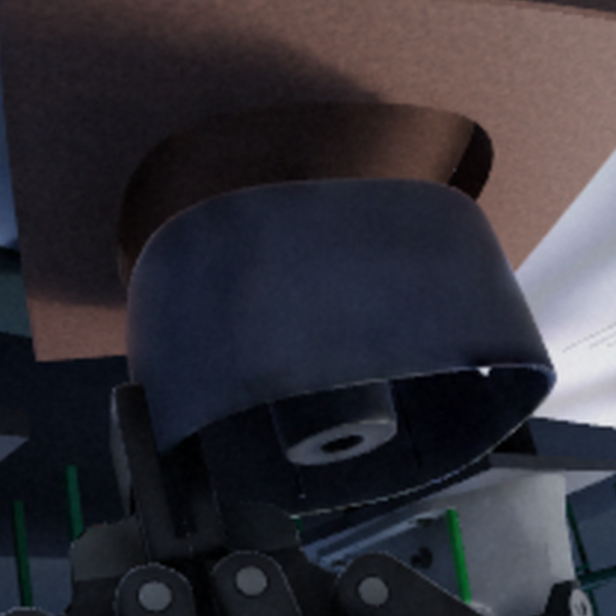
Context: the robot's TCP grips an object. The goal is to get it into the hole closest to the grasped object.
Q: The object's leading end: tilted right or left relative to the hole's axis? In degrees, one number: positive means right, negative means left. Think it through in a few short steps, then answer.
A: Leading end at (298,280)
30 mm back along its center line: (330,400)
If it were straight, that would be at (327,402)
The difference has a component of 3.7 px right
At about 4.77 px/mm, that's 3.7 / 4.77 = 0.8 mm
Its tail end leans asin(0.8 / 30) = 2° that way, so its leading end points left
Final answer: -2

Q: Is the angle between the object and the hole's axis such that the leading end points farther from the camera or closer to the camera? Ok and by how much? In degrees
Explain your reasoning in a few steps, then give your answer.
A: If it were straight, the object would be seen about 62° from end-on
It's seen about 60° from end-on
Its tail end leans 62 - 60 = 2° closer to the camera, so its leading end points farther from the camera
Final answer: farther, 2°
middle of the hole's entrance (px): (302,227)
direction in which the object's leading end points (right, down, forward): [-0.22, -0.85, 0.47]
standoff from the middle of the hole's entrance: 13.4 mm
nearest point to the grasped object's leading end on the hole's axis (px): (314,276)
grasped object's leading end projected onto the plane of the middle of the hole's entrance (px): (286,231)
